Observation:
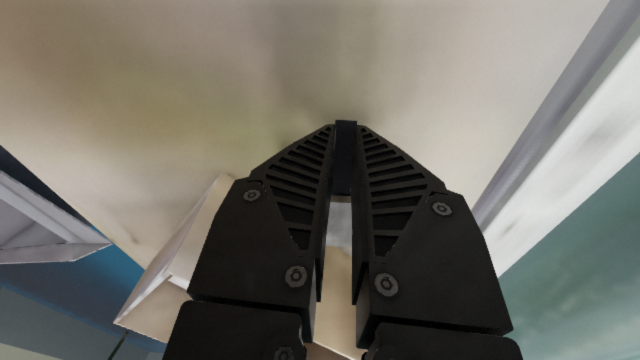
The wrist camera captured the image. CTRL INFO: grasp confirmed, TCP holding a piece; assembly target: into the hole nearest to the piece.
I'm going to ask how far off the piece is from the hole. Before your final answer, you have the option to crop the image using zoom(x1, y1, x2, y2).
zoom(280, 120, 380, 220)
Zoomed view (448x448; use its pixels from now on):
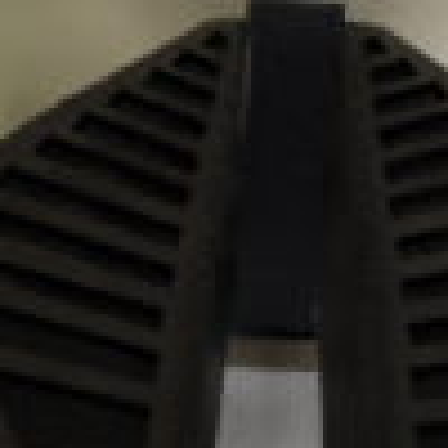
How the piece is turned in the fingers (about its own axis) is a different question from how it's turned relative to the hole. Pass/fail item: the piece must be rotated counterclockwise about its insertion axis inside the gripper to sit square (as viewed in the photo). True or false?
True
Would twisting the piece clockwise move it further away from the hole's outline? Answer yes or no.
Yes
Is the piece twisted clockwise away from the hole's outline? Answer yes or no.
Yes
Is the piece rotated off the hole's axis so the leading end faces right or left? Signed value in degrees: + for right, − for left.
-0.6
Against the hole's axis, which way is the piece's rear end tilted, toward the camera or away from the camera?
Away
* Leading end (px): (273, 325)
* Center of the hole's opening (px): (271, 331)
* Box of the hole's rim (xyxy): [225, 322, 317, 340]
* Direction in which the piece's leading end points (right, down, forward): [-0.02, 0.90, 0.43]
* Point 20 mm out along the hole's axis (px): (279, 196)
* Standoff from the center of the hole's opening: 1.3 mm
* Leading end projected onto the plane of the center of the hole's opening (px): (272, 333)
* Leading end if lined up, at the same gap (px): (271, 323)
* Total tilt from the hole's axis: 14.5°
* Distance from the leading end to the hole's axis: 0.4 mm
